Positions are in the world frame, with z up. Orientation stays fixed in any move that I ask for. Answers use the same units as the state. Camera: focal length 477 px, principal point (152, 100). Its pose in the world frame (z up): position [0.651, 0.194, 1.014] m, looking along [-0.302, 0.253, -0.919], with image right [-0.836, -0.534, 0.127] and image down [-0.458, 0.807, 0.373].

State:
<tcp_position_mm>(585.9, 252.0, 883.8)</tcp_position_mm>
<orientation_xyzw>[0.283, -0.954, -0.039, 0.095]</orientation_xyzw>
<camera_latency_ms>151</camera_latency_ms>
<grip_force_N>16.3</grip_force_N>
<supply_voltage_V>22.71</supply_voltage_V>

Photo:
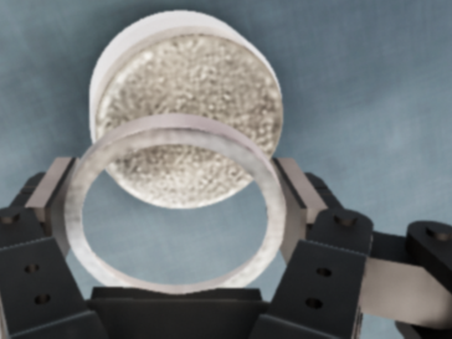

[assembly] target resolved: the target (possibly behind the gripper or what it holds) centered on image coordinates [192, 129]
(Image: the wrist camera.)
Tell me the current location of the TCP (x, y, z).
(585.9, 252.0, 883.8)
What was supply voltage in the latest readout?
22.71 V
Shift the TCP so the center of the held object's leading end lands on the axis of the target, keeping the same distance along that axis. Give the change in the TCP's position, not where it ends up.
(6.6, -21.8, 0.0)
